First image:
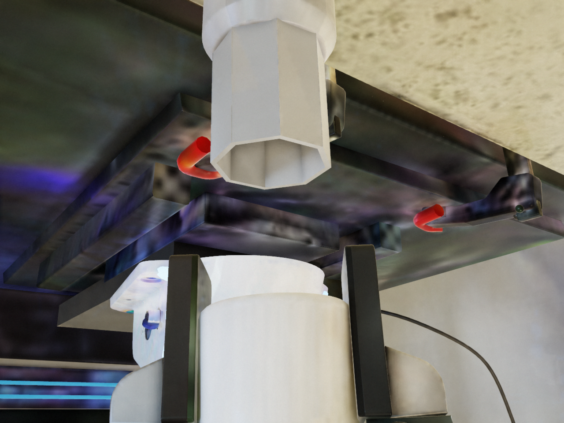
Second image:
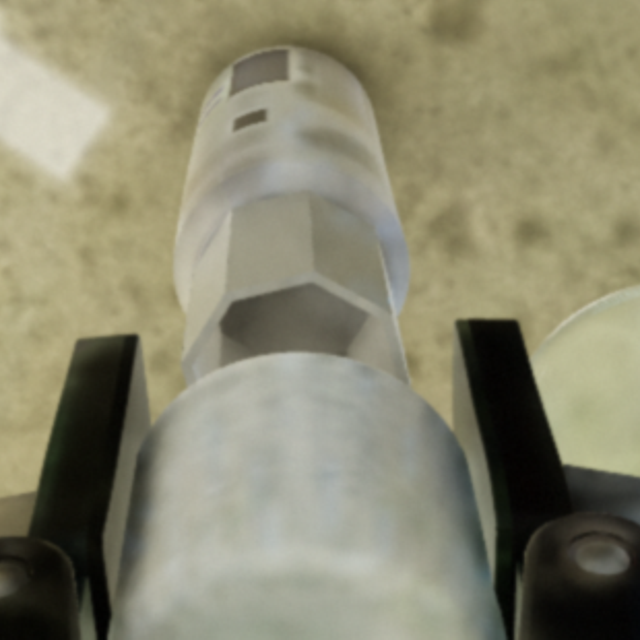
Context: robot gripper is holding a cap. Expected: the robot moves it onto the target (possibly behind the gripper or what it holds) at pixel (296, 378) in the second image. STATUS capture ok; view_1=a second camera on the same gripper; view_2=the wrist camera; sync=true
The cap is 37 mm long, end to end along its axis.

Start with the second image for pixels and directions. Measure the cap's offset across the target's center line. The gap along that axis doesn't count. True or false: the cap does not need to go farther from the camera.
False
